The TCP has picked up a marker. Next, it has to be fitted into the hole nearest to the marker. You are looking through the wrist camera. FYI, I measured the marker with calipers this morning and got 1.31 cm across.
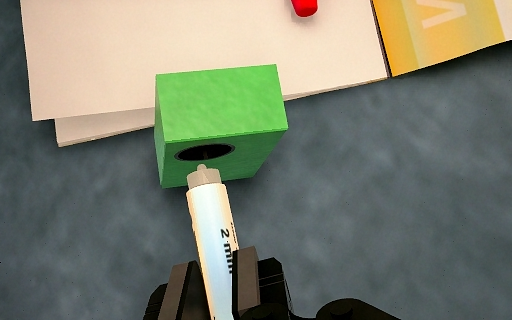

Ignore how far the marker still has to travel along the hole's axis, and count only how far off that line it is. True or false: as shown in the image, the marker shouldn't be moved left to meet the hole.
True

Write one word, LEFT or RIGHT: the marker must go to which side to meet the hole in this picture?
RIGHT

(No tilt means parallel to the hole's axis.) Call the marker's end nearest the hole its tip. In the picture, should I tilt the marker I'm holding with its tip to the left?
No

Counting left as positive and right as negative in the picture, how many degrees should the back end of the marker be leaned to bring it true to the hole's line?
3°

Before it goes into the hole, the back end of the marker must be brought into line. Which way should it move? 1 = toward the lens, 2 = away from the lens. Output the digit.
2

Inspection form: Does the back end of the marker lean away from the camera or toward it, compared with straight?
The back end leans 4° toward the camera.

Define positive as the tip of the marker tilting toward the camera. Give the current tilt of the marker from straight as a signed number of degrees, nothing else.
-4
